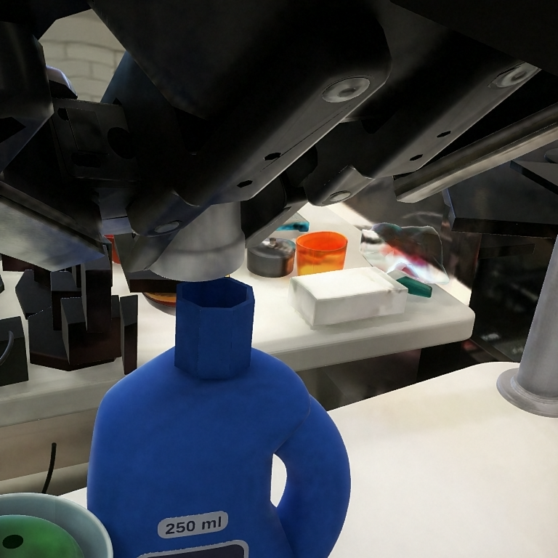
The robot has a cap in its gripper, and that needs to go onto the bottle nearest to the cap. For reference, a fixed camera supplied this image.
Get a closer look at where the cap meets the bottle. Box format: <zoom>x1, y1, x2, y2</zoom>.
<zoom>100, 140, 330, 370</zoom>
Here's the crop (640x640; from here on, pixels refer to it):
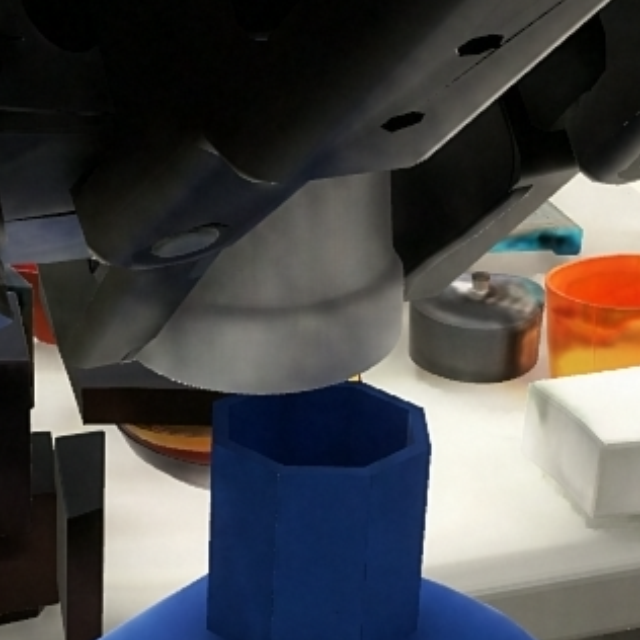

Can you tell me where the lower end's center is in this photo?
(261, 325)

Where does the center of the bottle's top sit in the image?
(321, 424)

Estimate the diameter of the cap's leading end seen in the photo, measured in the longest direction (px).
284 px

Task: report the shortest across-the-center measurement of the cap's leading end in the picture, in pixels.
134 px

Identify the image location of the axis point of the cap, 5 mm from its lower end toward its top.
(261, 275)

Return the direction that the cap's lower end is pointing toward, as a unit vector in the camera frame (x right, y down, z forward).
[-0.06, 0.86, 0.50]

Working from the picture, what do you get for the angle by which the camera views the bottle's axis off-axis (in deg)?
64 deg

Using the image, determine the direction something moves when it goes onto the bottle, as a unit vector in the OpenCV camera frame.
[-0.09, 0.91, 0.42]

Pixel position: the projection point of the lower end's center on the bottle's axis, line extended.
(324, 366)

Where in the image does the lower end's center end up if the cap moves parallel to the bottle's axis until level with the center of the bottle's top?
(258, 380)

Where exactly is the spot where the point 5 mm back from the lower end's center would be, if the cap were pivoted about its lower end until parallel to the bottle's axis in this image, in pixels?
(263, 273)

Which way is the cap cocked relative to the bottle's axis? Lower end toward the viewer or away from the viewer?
away

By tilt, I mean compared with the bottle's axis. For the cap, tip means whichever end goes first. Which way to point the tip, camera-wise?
Toward the camera.

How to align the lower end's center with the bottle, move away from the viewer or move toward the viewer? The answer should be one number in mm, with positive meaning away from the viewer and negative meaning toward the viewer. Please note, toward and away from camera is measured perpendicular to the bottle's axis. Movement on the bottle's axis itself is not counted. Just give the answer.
-8.5

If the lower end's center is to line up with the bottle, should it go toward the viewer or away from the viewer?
toward

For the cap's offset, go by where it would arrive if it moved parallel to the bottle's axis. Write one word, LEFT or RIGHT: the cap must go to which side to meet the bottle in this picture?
RIGHT

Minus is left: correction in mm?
5.7 mm

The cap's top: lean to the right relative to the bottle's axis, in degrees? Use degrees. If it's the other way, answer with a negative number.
-2

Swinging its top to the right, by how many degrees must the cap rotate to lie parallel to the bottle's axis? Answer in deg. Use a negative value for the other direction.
+2
